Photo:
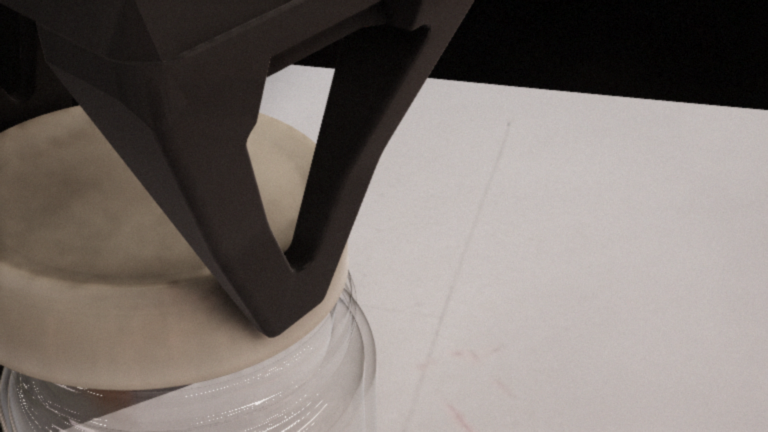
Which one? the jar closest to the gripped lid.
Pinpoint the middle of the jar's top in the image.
[183, 284]

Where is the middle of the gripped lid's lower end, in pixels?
[155, 255]

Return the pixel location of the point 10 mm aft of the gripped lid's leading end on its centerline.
[152, 217]

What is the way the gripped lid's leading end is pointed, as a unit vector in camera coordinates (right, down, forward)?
[-0.08, 0.84, 0.53]

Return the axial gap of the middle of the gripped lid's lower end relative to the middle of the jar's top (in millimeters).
5.6

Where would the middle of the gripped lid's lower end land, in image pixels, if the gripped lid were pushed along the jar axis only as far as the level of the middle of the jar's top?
[158, 277]

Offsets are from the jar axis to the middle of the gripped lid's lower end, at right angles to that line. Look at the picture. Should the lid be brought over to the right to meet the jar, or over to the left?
right

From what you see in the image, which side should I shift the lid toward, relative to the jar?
The right

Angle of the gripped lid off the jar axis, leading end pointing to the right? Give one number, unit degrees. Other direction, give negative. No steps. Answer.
-4

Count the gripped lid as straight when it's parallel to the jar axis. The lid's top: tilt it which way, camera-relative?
Away from the camera.

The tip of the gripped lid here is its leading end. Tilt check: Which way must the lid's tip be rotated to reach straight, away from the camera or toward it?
The tip must be rotated 3° toward the camera.

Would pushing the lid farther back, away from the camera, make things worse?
Yes
